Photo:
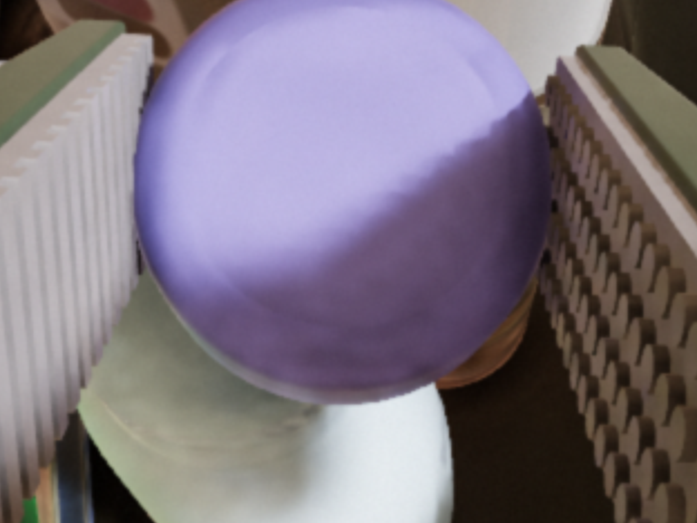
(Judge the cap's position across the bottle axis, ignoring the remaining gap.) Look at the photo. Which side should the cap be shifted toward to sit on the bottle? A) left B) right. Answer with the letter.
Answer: A
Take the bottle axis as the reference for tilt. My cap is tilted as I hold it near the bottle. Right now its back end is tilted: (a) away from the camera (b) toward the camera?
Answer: b
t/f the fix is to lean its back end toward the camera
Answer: false
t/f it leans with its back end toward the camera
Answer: true
